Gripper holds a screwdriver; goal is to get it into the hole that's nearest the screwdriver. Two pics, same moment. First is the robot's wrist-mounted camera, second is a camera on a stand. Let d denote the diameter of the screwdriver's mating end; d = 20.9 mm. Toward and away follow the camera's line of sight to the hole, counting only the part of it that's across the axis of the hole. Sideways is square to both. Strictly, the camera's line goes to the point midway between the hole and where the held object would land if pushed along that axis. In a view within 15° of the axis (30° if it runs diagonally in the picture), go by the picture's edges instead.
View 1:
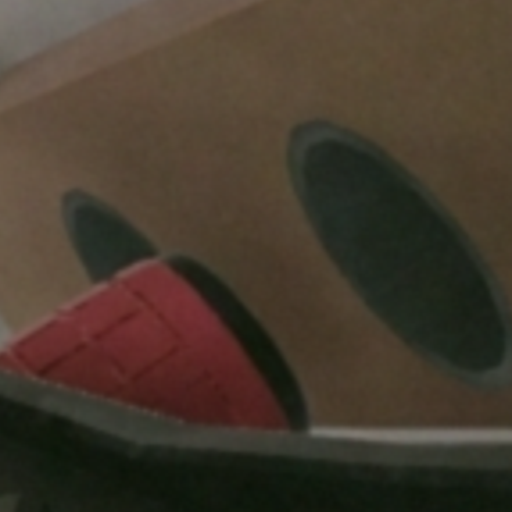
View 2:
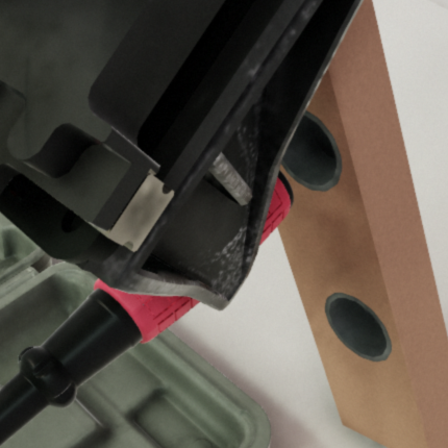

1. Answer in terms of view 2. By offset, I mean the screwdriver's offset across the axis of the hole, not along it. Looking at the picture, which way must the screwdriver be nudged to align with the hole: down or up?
Up
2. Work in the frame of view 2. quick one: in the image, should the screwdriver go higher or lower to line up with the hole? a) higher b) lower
a
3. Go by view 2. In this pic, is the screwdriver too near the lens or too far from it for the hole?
Too far
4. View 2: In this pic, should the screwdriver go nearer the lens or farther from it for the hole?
Nearer
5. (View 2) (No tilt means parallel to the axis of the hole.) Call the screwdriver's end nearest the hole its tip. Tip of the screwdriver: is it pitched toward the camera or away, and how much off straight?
Toward, 4°
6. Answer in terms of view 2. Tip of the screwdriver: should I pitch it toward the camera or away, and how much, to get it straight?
Away, 4°
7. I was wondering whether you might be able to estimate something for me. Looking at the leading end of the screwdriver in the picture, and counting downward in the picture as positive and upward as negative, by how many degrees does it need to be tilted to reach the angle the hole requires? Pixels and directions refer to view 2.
+6°
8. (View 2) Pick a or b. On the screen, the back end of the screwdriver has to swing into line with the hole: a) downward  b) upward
b
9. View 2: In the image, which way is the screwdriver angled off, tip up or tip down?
Tip up
